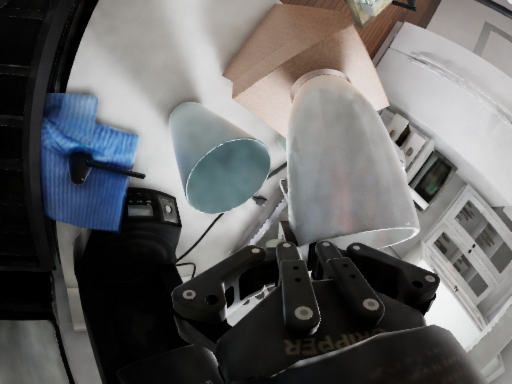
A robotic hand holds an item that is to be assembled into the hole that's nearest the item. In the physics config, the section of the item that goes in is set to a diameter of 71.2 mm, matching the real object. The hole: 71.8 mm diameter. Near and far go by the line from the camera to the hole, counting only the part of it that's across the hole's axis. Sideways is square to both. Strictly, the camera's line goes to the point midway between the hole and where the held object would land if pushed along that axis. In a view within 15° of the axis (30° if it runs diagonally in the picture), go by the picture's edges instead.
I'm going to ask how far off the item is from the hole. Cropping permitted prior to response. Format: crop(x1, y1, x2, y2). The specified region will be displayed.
crop(200, 0, 500, 300)
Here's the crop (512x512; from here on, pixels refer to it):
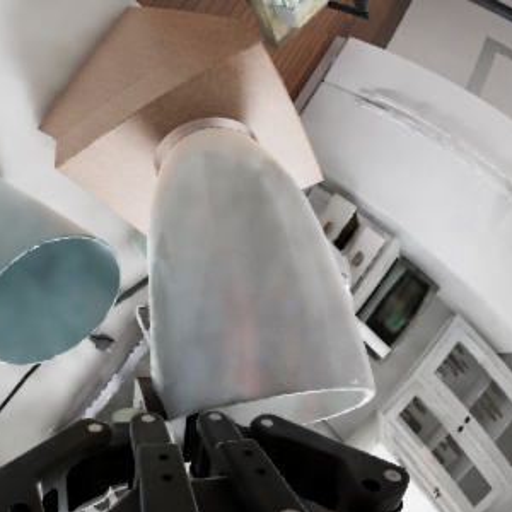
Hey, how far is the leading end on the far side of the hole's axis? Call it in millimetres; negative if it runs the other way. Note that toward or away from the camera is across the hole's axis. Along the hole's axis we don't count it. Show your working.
Leading end at (212, 166), hole at (208, 161)
Gap along the axis ≈ 14.9 mm
Pushed straight in, it lands at (206, 151)
Its miss has a component of 10.9 px to the near side
Scale that way ≈ 1.14 px/mm
Offset = 10.9 / 1.14 = 9.6 mm
Final answer: -9.6
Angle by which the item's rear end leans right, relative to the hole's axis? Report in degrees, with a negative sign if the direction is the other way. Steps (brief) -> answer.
Leading end at (212, 166)
50 mm back along its center line: (230, 231)
If it were straight, that would be at (232, 231)
The difference has a component of 1.9 px left
At about 1.87 px/mm, that's 1.9 / 1.87 = 1.0 mm
Its rear end leans asin(1.0 / 50) = 1° that way, so its leading end points right
Final answer: -1
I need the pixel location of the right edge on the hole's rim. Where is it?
(260, 147)
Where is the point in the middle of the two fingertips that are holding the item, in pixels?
(157, 391)
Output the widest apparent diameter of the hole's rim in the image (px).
109
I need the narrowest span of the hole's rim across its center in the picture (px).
79
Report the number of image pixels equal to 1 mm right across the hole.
1.5
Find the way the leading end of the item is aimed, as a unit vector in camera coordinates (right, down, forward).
[-0.02, -0.92, 0.40]
